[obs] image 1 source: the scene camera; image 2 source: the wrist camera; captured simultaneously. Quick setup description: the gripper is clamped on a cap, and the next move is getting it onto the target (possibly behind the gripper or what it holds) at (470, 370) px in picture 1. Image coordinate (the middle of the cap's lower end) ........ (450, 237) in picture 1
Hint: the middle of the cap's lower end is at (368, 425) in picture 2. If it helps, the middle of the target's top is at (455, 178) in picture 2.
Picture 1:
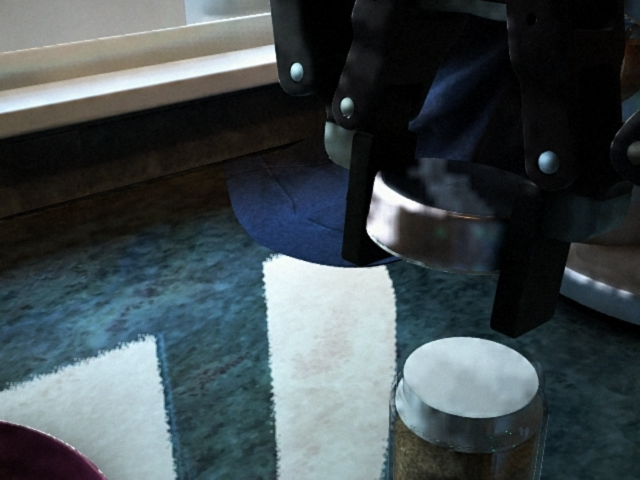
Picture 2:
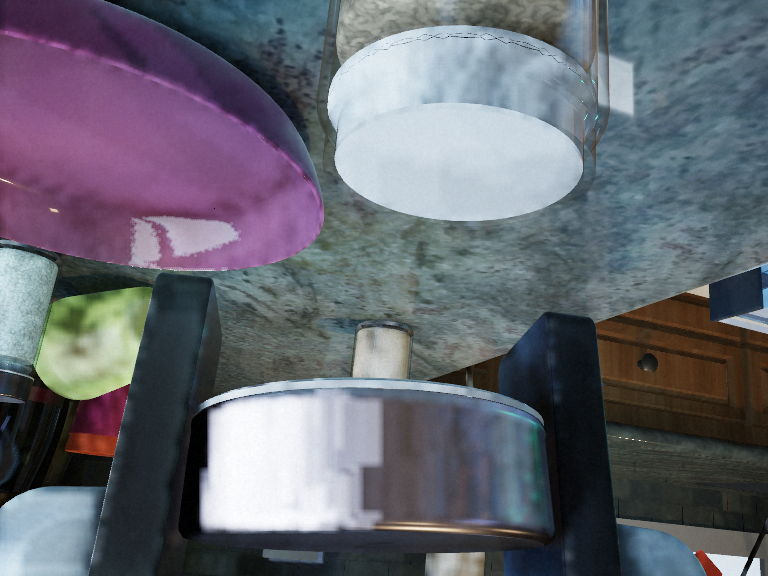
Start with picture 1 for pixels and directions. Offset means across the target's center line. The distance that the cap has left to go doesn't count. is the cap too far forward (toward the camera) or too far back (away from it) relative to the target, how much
too far back, 6.0 mm
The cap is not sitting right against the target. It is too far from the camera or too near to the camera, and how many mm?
Too far from the camera, by 6.0 mm.
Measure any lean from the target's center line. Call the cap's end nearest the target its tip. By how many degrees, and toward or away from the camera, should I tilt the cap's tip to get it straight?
4 degrees, away from the camera.
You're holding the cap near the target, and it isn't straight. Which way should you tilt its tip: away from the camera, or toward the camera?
away
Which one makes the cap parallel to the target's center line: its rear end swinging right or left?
Left
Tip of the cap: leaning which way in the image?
Left
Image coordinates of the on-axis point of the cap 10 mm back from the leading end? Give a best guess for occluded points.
(457, 201)
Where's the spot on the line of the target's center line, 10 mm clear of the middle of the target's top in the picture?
(472, 340)
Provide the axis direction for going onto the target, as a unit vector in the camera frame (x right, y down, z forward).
[0.03, 0.90, 0.44]
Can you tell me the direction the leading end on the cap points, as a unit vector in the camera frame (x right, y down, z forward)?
[-0.10, 0.91, 0.41]
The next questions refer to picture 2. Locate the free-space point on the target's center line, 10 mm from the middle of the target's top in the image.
(451, 240)
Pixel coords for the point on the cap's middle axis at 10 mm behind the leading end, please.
(366, 505)
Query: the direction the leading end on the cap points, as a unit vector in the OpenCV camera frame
[0.01, -0.92, 0.40]
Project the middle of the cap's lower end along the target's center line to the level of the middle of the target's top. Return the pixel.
(395, 165)
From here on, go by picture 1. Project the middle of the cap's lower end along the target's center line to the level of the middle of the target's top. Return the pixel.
(444, 356)
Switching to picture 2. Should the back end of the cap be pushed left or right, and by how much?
Left, 5°
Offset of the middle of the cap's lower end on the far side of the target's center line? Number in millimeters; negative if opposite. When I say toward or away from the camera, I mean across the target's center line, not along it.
-2.6
